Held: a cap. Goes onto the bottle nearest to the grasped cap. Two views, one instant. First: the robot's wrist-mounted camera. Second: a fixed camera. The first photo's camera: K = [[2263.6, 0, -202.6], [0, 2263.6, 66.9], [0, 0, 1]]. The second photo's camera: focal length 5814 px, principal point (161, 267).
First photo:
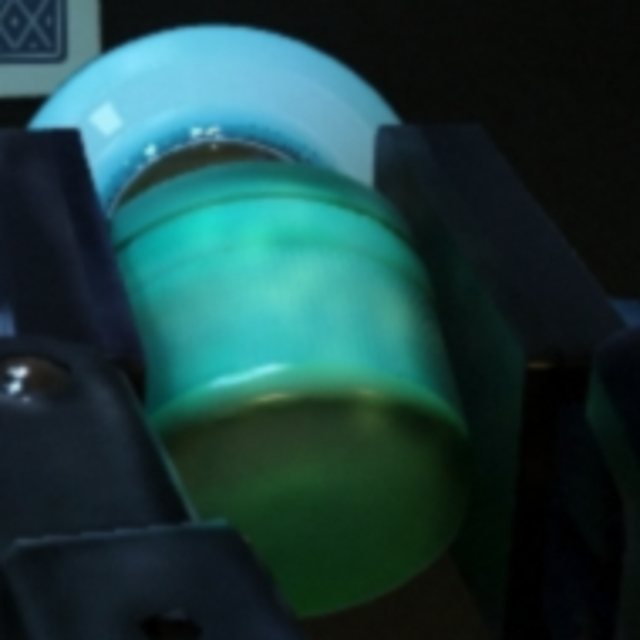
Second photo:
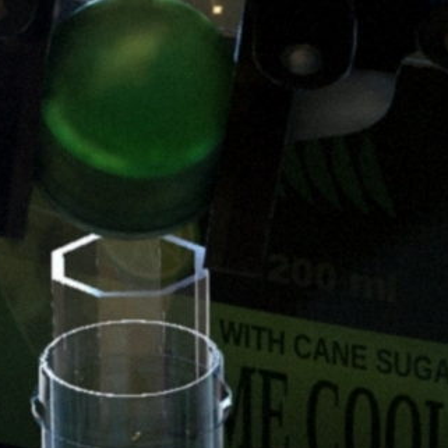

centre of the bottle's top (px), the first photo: (232, 279)
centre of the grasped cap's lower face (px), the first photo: (241, 290)
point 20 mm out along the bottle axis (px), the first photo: (241, 294)
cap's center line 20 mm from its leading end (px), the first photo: (291, 508)
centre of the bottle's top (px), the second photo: (129, 263)
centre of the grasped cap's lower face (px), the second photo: (128, 147)
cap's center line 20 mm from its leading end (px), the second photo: (138, 79)
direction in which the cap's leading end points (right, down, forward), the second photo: [-0.06, 0.39, 0.92]
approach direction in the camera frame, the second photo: [0.01, 0.91, 0.42]
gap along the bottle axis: 16 mm
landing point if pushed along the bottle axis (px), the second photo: (130, 263)
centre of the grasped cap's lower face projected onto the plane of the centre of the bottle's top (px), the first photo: (234, 278)
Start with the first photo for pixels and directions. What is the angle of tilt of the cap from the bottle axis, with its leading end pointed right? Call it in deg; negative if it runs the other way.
-7
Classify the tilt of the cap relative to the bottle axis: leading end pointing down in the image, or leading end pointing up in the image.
up
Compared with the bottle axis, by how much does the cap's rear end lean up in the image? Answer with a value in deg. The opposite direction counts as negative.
-42
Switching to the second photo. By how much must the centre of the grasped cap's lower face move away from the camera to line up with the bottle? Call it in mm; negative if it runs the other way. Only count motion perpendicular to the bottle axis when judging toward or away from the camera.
0
